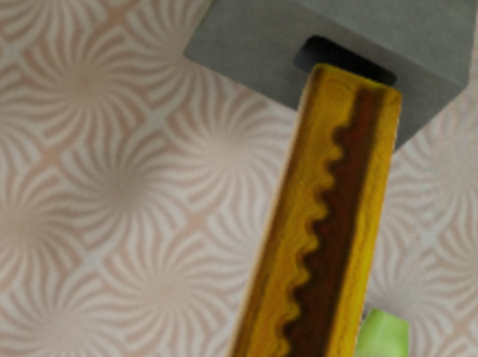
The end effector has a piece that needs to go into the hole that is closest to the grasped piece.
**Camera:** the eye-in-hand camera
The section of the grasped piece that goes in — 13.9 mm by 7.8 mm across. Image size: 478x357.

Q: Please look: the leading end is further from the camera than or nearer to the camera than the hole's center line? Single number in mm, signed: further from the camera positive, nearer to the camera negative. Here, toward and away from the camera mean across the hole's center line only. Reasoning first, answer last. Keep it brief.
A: Leading end at (353, 89), hole at (344, 69)
Gap along the axis ≈ 1.5 mm
Pushed straight in, it lands at (355, 82)
Its miss has a component of 8.9 px further from the camera
Scale that way ≈ 4.35 px/mm
Offset = 8.9 / 4.35 = 2.0 mm
Answer: 2.0

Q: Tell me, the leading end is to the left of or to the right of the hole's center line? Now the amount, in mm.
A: 2.1 mm right

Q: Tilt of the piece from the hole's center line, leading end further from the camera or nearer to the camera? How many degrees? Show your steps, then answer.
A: If it were straight, the piece would be seen about 51° from end-on
It's seen about 45° from end-on
Its tail end leans 51 - 45 = 6° nearer to the camera, so its leading end points further from the camera
Answer: 6° further

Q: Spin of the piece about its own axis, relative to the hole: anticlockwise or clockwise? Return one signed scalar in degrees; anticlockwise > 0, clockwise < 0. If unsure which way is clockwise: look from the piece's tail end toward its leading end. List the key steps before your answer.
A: Across its leading end, its midline runs from (309, 73) to (397, 105)
Matched to the hole, that would run from (312, 68) to (393, 109)
So it's rolled about 10° anticlockwise
Answer: 10
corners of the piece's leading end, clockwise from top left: (317, 56), (406, 88), (387, 121), (302, 90)
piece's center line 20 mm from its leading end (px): (329, 193)
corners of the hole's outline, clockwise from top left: (313, 31), (401, 76), (373, 105), (288, 63)
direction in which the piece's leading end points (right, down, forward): [0.25, -0.66, 0.71]
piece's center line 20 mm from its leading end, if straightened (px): (325, 200)
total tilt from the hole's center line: 5°
